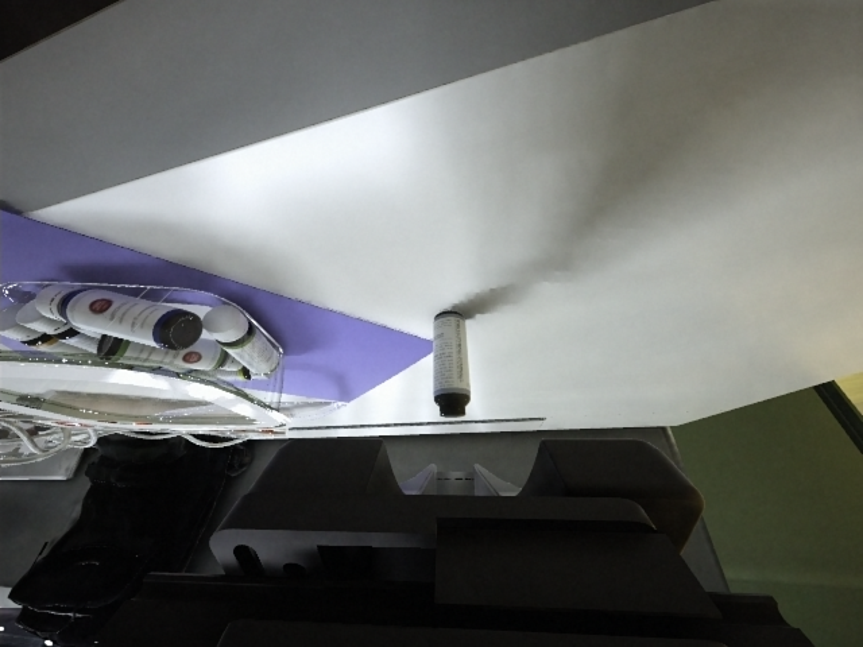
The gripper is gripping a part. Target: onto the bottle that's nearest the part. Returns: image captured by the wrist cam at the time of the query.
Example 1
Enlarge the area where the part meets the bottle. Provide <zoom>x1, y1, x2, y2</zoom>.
<zoom>380, 350, 520, 490</zoom>
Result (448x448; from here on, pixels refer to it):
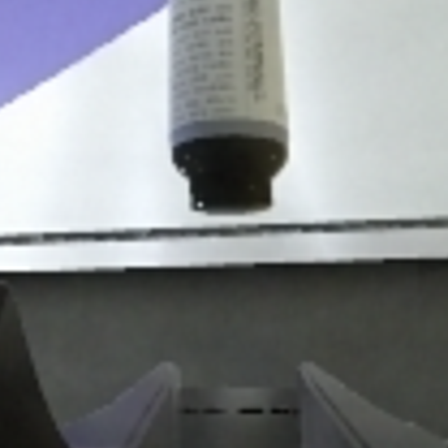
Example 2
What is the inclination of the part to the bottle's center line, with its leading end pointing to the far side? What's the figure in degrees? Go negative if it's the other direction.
1
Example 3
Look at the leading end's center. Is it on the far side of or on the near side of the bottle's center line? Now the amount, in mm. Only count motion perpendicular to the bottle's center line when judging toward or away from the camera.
Hard to tell from this view: somewhere between 11.0 mm to the near side and 7.0 mm to the far side. A closer look or another angle would help.
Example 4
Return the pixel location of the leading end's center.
[238, 388]
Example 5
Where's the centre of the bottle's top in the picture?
[231, 206]
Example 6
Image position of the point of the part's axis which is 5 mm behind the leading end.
[239, 422]
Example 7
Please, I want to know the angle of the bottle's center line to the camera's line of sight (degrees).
79°
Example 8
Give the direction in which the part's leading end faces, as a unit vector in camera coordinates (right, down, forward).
[0.01, -0.86, 0.51]
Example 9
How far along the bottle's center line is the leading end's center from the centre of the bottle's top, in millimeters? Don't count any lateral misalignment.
30.6 mm
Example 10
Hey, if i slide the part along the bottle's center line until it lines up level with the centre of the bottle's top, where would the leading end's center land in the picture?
[231, 205]
